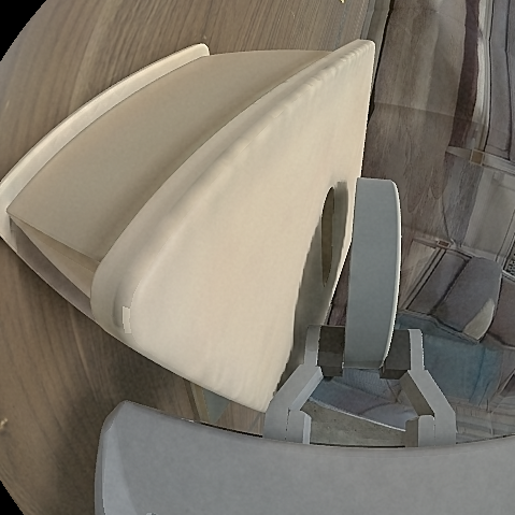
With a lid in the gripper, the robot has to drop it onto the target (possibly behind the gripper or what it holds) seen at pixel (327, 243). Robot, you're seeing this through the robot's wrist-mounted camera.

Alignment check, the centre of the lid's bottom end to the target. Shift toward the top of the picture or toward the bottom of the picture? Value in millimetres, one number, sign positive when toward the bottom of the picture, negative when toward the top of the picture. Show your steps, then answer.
Leading end at (350, 272), target at (327, 243)
Gap along the axis ≈ 12.7 mm
Pushed straight on, it lands at (324, 265)
Its miss has a component of 21.8 px toward the bottom of the picture
Scale that way ≈ 2.18 px/mm
Offset = 21.8 / 2.18 = 10.0 mm
Final answer: -10.0
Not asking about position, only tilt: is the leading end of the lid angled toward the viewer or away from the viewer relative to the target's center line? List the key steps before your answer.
If it were straight, the lid would be seen about 86° from end-on
It's seen about 89° from end-on
Its back end leans 89 - 86 = 3° away from the viewer, so its leading end points toward the viewer
Final answer: toward
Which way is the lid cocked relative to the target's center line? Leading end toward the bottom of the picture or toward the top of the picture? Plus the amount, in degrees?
down, 10°
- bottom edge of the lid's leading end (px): (344, 361)
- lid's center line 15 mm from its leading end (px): (383, 274)
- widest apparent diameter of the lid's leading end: 190 px
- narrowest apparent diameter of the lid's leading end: 3 px
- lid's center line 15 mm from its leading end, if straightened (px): (382, 280)
